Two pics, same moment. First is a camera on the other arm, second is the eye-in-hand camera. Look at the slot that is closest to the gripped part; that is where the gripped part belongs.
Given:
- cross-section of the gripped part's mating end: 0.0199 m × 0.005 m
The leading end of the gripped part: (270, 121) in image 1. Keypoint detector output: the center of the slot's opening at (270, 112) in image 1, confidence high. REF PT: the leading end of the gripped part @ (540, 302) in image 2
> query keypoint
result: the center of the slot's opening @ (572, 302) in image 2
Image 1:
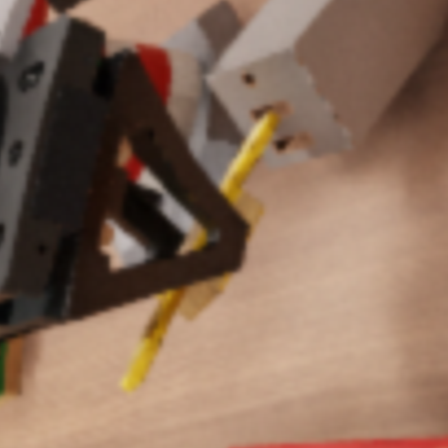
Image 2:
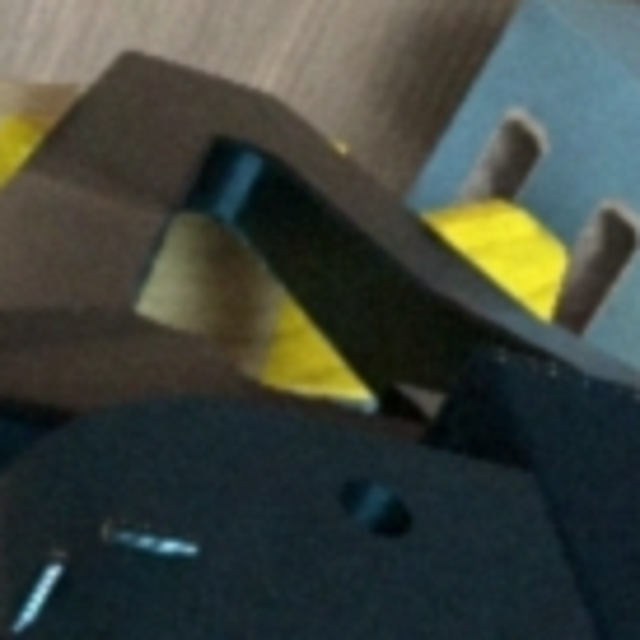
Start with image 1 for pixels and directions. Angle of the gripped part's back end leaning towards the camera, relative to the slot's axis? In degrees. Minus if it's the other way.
0
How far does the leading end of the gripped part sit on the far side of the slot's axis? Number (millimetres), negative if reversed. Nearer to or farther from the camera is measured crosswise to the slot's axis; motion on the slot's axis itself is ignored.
-0.4
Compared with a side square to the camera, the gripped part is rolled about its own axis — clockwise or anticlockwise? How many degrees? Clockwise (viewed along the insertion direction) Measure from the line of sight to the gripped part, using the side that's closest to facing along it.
Unclear from this view: probably between 35 deg clockwise and 3 deg clockwise. A closer look or another angle would help.
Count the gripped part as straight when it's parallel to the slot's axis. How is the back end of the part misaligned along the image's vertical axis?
Tilted down
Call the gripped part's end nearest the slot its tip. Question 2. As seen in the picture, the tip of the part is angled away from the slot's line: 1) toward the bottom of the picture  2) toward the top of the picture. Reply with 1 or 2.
2
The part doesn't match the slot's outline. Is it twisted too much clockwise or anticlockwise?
anticlockwise
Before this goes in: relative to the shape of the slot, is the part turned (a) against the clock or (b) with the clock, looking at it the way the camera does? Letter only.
a
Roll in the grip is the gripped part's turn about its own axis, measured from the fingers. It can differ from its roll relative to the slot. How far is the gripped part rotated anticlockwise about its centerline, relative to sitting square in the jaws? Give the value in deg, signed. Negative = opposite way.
18
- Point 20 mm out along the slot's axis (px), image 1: (237, 158)
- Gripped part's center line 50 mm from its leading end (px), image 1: (195, 249)
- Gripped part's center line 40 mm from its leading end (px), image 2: (217, 315)
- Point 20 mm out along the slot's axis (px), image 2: (440, 312)
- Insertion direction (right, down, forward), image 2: [0.59, 0.08, 0.80]
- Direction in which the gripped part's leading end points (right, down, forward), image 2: [0.65, 0.09, 0.76]
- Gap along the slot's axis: 2.8 mm
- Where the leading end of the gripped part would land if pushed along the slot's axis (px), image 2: (557, 301)
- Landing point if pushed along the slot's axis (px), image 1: (274, 114)
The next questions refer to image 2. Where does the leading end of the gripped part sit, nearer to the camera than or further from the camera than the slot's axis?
Further
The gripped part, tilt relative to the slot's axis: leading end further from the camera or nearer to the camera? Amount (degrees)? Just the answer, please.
Nearer, 4 deg
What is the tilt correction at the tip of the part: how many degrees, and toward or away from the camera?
4° away from the camera
